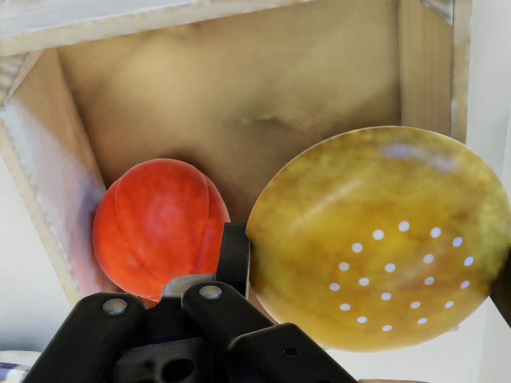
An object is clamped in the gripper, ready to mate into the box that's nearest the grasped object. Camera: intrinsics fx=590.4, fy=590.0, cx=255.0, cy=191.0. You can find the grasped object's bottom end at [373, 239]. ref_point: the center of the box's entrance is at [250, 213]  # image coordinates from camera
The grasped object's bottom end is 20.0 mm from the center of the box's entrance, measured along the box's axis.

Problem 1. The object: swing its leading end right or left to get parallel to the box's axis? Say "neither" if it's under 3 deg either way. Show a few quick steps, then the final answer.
Leading end at [373, 239]
20 mm back along its center line: [388, 286]
If it were straight, that would be at [390, 288]
The difference has a component of 1.5 px left
At about 4.08 px/mm, that's 1.5 / 4.08 = 0.4 mm
Its rear end leans asin(0.4 / 20) = 1° that way, so its leading end points right
=> neither
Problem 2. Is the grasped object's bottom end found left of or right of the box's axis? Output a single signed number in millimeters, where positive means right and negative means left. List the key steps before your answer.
Leading end at [373, 239], box at [250, 213]
Gap along the axis ≈ 20.0 mm
Pushed straight in, it lands at [359, 199]
Its miss has a component of 109.4 px right
Scale that way ≈ 3.28 px/mm
Offset = 109.4 / 3.28 = 33.4 mm
=> +33.4
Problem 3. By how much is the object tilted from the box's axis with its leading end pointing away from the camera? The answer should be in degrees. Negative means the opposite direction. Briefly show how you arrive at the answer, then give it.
Leading end at [373, 239]
20 mm back along its center line: [388, 286]
If it were straight, that would be at [390, 288]
The difference has a component of 1.7 px toward the camera
At about 2.96 px/mm, that's 1.7 / 2.96 = 0.6 mm
Its rear end leans asin(0.6 / 20) = 2° that way, so its leading end points away from the camera
=> +2
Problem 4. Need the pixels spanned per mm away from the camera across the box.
2.7
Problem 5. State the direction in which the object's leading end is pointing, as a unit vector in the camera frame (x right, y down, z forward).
[-0.02, -0.52, 0.85]
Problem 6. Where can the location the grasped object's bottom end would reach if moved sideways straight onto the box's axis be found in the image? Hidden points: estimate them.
[253, 254]
